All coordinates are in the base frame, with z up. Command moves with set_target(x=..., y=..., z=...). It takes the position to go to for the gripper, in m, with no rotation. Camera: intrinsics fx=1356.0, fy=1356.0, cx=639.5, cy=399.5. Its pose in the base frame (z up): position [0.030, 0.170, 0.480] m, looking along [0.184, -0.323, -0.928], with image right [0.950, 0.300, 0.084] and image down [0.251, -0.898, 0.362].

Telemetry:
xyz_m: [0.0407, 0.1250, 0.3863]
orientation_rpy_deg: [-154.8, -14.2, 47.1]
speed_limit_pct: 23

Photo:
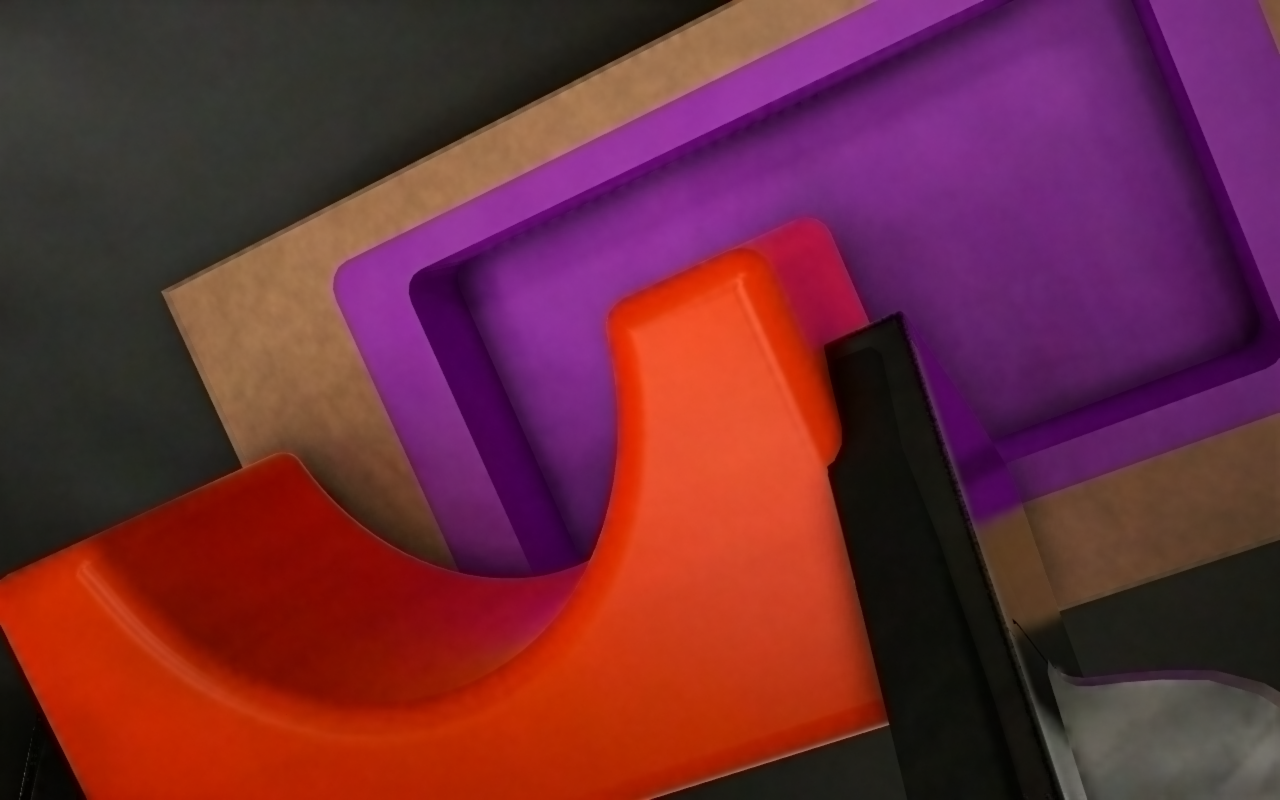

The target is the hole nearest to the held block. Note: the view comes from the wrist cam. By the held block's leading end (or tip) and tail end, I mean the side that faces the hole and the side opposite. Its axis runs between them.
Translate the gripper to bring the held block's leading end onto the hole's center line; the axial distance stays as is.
set_target(x=0.0531, y=0.1472, z=0.3899)
